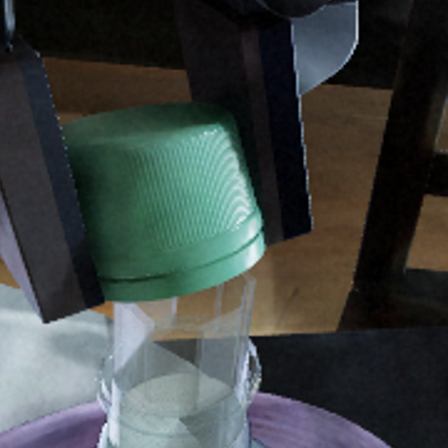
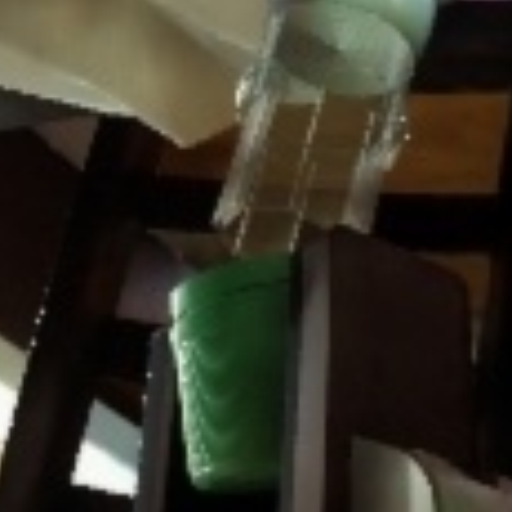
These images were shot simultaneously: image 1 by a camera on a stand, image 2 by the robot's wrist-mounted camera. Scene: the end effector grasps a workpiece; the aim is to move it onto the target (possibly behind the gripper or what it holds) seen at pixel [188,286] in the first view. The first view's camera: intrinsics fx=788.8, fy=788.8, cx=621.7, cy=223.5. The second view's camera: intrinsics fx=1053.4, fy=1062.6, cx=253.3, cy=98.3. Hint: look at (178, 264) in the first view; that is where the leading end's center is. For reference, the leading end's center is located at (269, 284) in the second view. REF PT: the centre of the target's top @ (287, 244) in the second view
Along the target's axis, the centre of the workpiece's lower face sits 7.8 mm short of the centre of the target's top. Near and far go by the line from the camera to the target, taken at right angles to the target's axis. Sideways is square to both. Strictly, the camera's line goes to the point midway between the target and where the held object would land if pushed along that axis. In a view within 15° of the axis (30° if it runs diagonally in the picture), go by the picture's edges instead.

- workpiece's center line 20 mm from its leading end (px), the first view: (142, 139)
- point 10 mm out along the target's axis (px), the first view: (192, 239)
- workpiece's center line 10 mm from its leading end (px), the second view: (282, 365)
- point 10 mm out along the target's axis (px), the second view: (267, 313)
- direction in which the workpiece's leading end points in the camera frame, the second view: [-0.14, -0.88, 0.45]
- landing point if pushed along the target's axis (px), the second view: (285, 230)
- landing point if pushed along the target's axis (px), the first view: (176, 301)
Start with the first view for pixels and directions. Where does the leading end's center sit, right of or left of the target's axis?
left
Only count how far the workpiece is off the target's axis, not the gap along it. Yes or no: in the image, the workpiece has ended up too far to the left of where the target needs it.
Yes
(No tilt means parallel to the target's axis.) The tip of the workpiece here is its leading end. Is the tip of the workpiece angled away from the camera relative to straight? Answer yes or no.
no
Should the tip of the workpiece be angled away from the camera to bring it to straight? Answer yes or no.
yes
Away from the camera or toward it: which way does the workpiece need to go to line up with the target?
away
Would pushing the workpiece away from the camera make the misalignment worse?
No
